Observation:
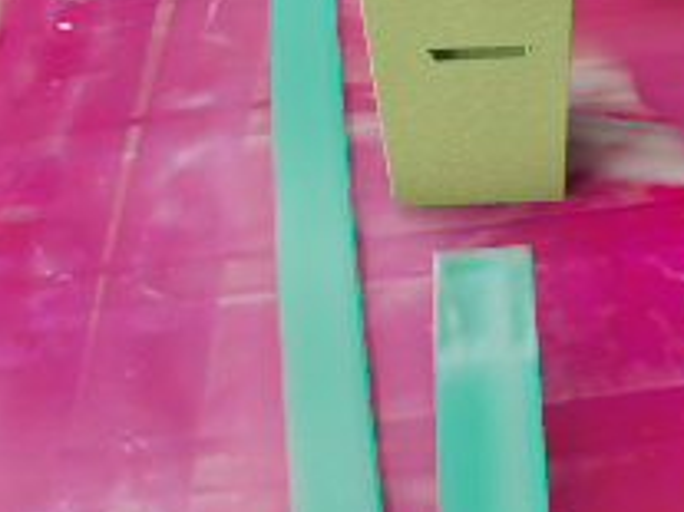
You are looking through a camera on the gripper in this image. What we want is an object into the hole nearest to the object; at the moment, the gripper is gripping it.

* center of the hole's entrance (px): (480, 53)
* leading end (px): (481, 247)
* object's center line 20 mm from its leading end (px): (485, 362)
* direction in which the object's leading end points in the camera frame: [-0.05, -0.86, 0.51]

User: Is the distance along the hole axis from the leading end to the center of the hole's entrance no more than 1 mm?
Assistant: no
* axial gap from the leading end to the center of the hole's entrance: 29.0 mm
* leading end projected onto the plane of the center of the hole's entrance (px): (479, 110)
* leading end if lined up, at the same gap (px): (482, 193)
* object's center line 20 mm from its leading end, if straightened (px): (483, 358)

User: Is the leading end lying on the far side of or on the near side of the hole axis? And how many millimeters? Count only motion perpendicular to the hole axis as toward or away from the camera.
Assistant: far side, 14.1 mm

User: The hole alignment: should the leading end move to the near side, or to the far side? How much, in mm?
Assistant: near side, 14.1 mm

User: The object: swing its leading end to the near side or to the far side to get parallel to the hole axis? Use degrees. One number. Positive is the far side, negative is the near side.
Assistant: 4

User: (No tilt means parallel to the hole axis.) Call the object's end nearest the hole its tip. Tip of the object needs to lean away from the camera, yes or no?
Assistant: Yes

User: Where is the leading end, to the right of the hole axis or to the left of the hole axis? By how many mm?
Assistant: left, 0.4 mm

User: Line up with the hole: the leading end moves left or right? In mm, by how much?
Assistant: right, 0.4 mm
